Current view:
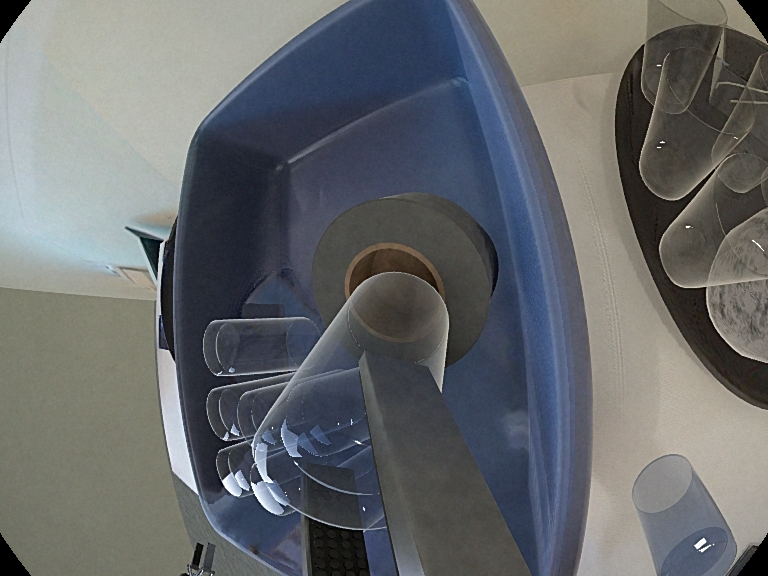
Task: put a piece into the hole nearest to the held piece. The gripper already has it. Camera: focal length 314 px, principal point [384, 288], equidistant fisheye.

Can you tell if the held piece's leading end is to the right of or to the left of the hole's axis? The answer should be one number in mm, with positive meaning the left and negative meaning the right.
-10.6
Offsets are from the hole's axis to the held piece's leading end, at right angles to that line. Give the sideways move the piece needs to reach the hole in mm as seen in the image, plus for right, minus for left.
-10.6 mm
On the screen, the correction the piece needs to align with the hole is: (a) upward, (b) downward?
(a) upward
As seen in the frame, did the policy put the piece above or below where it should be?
Below
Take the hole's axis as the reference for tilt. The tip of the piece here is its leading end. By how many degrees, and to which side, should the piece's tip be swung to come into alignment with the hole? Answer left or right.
10.2 degrees, right
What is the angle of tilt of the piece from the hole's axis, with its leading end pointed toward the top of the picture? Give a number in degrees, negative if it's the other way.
-3.1
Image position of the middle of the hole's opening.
[392, 295]
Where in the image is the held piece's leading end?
[396, 321]
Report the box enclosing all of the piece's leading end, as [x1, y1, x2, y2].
[347, 271, 448, 365]
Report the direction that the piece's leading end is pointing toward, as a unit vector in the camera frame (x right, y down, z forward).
[0.19, -0.30, 0.93]
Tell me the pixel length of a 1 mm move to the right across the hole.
1.4
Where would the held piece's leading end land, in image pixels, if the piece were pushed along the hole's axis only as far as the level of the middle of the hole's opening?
[407, 307]
